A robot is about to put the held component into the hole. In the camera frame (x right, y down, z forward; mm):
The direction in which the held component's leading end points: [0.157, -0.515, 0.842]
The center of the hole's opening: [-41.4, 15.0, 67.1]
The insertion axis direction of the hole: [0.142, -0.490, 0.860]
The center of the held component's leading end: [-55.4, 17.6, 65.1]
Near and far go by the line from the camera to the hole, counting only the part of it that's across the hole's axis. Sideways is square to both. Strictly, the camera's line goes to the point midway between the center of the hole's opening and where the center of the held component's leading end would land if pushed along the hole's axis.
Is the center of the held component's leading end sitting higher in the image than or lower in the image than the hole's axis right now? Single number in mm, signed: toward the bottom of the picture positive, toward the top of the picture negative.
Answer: -7.7

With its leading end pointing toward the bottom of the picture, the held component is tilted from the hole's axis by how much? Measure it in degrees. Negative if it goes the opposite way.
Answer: -1

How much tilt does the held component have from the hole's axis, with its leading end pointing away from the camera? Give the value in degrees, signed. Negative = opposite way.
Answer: -2

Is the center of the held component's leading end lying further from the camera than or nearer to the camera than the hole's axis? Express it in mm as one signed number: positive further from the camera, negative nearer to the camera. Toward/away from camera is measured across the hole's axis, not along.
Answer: 11.0
